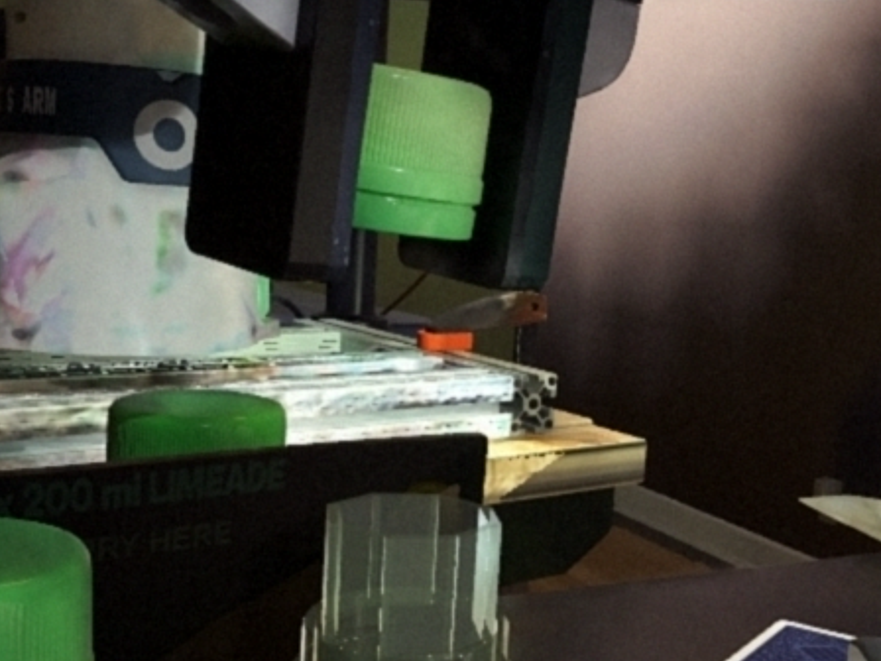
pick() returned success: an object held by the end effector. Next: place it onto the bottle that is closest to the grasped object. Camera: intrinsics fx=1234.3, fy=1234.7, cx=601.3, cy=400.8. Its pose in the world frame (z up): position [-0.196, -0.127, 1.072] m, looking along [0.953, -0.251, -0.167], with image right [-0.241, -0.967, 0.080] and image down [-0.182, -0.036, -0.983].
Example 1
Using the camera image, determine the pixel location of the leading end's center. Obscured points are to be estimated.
(366, 222)
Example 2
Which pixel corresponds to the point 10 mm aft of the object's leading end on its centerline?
(378, 138)
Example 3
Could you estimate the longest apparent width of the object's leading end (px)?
214
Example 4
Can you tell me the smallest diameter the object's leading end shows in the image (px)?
14
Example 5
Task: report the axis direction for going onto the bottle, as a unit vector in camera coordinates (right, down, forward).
[-0.08, 0.98, 0.17]
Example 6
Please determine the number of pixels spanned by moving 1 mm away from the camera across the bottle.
2.3
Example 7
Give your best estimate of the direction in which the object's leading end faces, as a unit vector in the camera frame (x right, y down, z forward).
[-0.16, 0.97, 0.17]
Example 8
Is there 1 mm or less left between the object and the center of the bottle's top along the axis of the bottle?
No
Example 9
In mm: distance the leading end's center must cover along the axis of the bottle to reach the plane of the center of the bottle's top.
32.6 mm
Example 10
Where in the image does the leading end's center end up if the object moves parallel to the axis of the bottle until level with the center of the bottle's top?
(354, 487)
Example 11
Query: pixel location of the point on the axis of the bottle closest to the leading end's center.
(429, 231)
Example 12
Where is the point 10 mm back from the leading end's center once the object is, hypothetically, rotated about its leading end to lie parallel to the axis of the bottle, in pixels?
(371, 137)
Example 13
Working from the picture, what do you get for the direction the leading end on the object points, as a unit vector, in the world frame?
[0.03, 0.08, -1.00]
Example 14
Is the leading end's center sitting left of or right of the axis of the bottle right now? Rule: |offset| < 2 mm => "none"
Left
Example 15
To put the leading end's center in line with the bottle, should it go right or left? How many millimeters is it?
7.1 mm right
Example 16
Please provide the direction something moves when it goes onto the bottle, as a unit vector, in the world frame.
[0.00, 0.00, -1.00]
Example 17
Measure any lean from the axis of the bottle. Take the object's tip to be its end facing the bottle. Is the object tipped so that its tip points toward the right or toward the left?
Its tip points toward the left.
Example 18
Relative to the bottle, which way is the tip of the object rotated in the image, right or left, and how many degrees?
Left, 5 degrees
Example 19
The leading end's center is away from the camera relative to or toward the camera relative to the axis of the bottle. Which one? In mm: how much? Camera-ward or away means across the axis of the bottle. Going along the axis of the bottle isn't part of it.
11.4 mm away
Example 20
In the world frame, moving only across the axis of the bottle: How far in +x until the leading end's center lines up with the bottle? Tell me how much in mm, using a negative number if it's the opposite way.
-12.0
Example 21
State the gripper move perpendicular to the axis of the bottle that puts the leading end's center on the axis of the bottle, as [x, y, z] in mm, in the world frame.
[-12.0, -6.1, 0.0]
